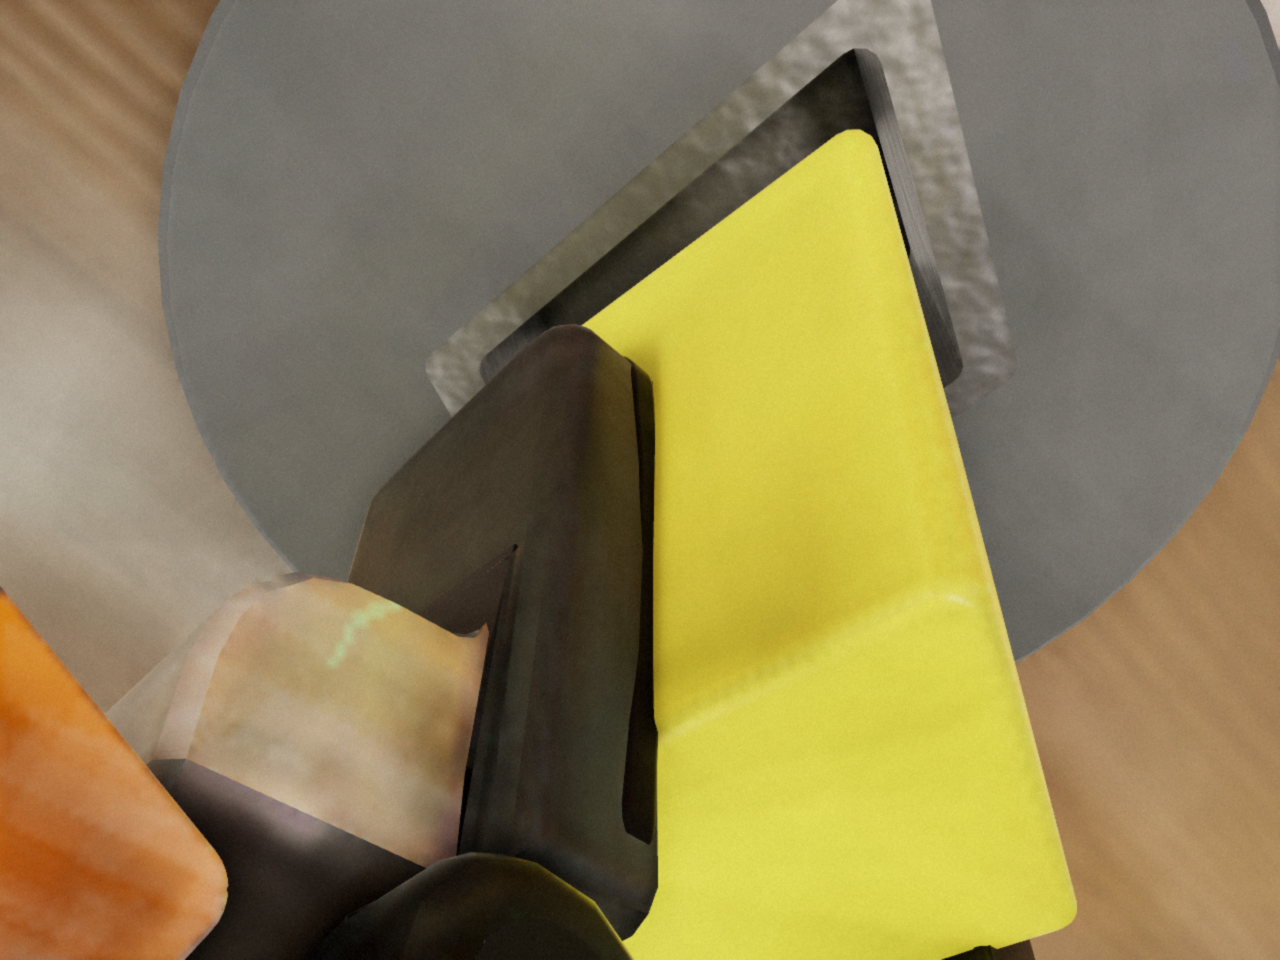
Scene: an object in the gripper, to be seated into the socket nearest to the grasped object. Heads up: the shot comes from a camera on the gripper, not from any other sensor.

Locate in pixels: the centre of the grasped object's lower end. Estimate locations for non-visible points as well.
(701, 429)
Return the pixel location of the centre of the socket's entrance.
(720, 371)
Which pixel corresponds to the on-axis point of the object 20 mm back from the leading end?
(699, 621)
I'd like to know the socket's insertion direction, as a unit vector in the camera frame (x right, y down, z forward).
[0.02, -0.57, 0.82]
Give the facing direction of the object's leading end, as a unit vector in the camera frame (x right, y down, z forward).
[0.05, -0.67, 0.74]
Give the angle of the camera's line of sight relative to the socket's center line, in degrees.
29.6
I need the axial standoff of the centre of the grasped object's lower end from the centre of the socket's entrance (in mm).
8.3
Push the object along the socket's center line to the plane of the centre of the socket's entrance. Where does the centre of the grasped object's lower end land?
(698, 377)
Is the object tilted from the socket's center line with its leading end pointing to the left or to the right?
right
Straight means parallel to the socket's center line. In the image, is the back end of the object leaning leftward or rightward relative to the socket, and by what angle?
Leftward, 2.5°
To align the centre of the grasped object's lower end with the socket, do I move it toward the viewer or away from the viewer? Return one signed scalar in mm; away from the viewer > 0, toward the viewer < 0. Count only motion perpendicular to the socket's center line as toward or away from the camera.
-0.3
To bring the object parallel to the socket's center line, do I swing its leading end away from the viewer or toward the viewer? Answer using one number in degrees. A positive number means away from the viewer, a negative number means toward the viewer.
6.7
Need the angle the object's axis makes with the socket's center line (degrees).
7.2
